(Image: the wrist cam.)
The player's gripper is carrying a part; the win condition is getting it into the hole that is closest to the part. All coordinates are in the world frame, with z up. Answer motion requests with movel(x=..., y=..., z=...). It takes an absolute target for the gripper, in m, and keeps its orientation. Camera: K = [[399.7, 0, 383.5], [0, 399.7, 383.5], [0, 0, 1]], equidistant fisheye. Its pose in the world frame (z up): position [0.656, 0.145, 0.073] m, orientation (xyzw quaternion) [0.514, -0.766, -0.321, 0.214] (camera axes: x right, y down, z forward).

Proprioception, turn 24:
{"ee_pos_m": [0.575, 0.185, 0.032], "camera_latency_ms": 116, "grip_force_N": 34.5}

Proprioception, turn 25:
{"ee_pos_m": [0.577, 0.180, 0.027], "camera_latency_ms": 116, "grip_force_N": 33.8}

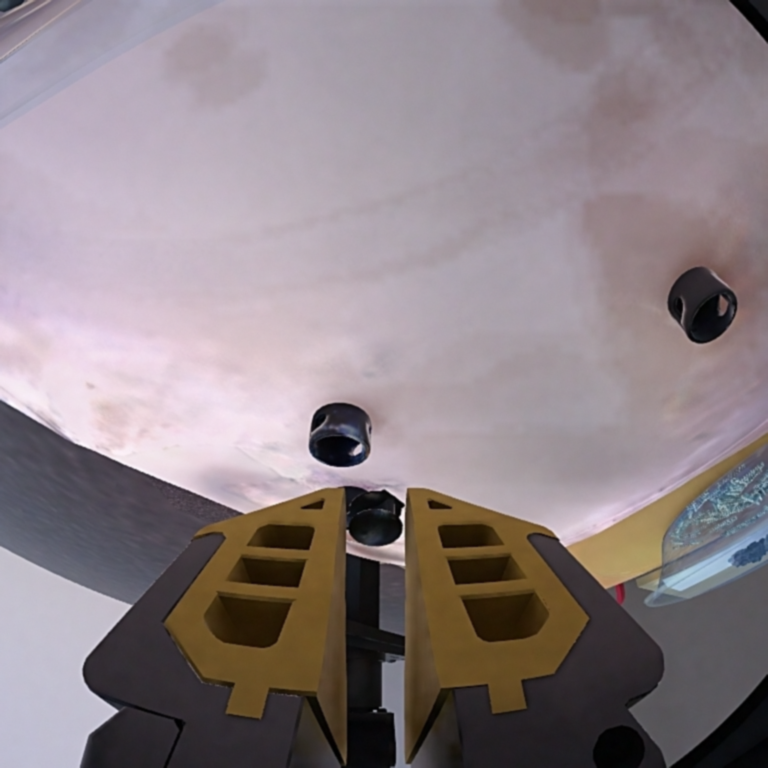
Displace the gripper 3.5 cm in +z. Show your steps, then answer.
Now at [0.577, 0.180, 0.027]
Move by [0.000, 0.000, 0.035]
x: 0.577 + 0.000 = 0.577
y: 0.180 + 0.000 = 0.180
z: 0.027 + 0.035 = 0.062
Final answer: movel(x=0.577, y=0.180, z=0.062)
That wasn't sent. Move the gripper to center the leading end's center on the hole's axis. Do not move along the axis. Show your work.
Now at [0.577, 0.180, 0.027]
Move by [0.010, 0.006, 0.000]
x: 0.577 + 0.010 = 0.587
y: 0.180 + 0.006 = 0.186
z: 0.027 + 0.000 = 0.027
Final answer: movel(x=0.587, y=0.186, z=0.027)
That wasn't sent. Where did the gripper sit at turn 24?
[0.575, 0.185, 0.032]
